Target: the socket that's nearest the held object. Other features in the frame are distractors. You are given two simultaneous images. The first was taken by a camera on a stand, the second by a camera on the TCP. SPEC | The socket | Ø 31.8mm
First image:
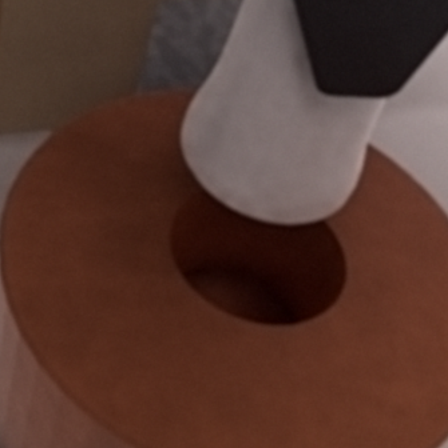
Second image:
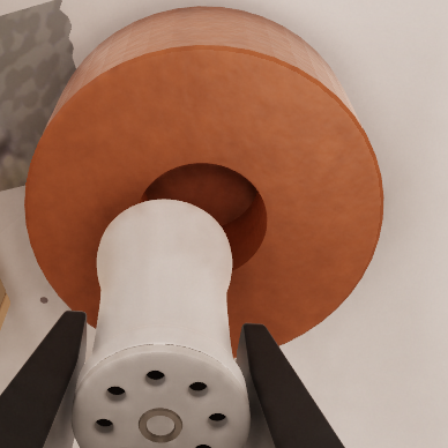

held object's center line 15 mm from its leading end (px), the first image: (295, 94)

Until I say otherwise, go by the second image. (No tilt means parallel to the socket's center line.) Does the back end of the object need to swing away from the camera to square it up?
Yes

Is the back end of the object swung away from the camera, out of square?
No

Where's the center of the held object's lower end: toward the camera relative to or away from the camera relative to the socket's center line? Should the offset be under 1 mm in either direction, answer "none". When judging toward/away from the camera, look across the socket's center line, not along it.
away

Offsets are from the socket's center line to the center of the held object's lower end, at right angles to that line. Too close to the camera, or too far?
Too far.
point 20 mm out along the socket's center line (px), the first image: (294, 167)
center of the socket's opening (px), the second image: (200, 222)
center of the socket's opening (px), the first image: (259, 249)
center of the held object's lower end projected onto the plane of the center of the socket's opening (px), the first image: (245, 213)
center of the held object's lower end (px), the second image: (164, 256)
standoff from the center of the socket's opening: 13.5 mm

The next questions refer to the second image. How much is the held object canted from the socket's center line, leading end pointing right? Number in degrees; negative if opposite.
-1.7
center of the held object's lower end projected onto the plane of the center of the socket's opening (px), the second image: (166, 227)
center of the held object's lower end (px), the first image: (266, 159)
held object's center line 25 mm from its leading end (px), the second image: (162, 318)
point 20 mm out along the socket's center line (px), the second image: (201, 267)

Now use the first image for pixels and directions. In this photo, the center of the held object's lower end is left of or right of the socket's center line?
left

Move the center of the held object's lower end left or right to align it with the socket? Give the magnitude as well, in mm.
right, 4.8 mm

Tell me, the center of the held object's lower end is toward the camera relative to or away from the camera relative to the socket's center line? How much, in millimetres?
away, 6.9 mm
